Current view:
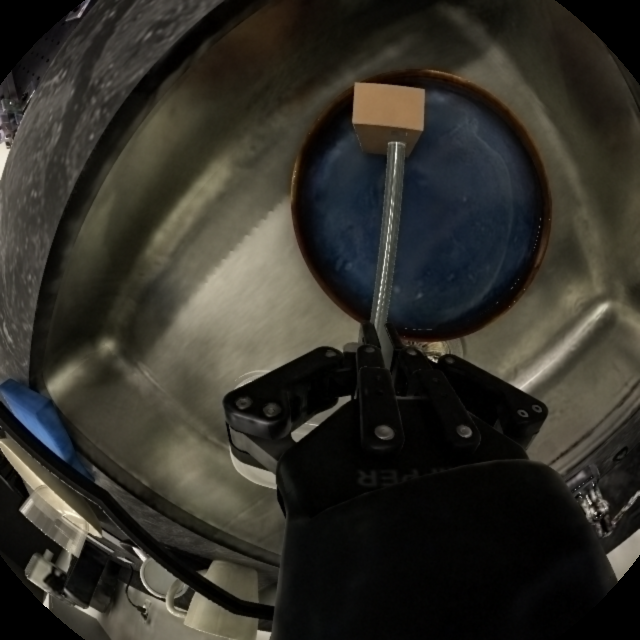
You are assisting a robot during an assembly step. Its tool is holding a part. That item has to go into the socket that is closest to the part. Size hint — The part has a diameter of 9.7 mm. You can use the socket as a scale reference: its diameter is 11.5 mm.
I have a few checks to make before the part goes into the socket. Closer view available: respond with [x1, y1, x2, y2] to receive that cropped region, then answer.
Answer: [350, 100, 450, 200]
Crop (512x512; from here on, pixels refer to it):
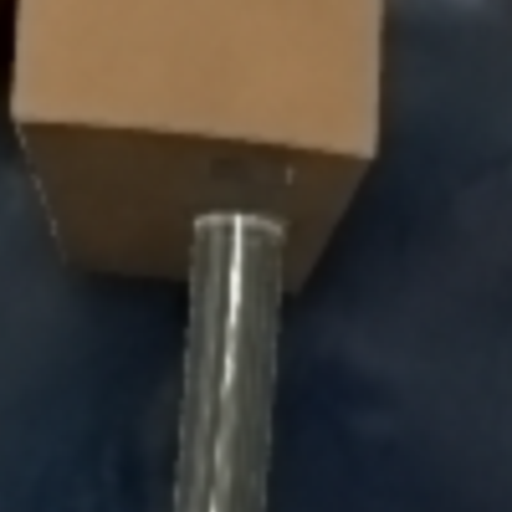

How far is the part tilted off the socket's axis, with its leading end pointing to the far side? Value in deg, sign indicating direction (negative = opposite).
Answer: 4.9

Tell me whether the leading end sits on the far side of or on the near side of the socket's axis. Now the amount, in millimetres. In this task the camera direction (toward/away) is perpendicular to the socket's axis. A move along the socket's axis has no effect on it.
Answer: Unclear from this view: somewhere between 15.0 mm to the near side and 3.0 mm to the near side. I'd look again from closer, or from another side.
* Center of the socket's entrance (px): (239, 218)
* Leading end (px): (238, 227)
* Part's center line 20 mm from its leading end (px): (228, 394)
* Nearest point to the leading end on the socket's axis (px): (238, 240)
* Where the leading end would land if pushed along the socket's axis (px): (240, 204)
